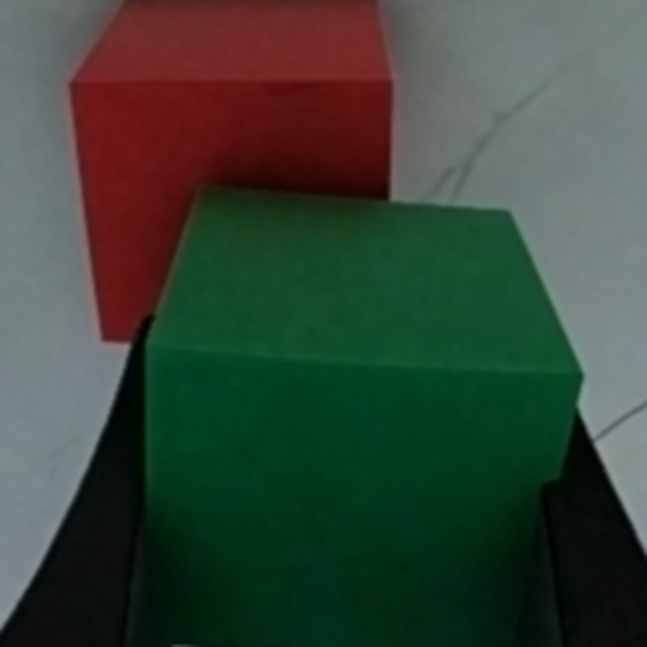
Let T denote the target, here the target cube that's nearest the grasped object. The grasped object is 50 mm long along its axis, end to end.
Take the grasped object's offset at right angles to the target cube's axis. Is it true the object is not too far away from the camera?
No

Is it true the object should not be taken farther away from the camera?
Yes

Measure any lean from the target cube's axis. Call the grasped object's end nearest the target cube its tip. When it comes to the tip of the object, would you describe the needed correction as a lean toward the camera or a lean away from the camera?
Toward

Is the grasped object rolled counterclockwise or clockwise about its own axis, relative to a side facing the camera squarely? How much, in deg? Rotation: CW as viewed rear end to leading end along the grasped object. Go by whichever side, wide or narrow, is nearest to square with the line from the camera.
Clockwise, 7 degrees

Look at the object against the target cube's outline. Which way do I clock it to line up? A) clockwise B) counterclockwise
B

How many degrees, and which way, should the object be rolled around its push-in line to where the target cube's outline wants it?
5° counterclockwise.

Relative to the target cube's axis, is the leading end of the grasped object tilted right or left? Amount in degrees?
Right, 1 degree

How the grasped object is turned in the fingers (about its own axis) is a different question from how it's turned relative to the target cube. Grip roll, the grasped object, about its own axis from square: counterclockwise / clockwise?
Clockwise

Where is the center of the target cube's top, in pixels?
x=234, y=224

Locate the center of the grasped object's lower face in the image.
x=342, y=334

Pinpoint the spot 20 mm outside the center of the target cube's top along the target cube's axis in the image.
x=223, y=291

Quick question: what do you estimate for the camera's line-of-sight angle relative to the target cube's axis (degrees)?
30 degrees

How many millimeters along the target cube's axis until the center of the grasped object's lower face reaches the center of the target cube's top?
3.9 mm

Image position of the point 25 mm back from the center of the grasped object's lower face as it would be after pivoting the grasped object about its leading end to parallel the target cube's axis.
x=345, y=432

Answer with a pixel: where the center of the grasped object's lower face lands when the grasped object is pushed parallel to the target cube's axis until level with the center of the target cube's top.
x=342, y=320
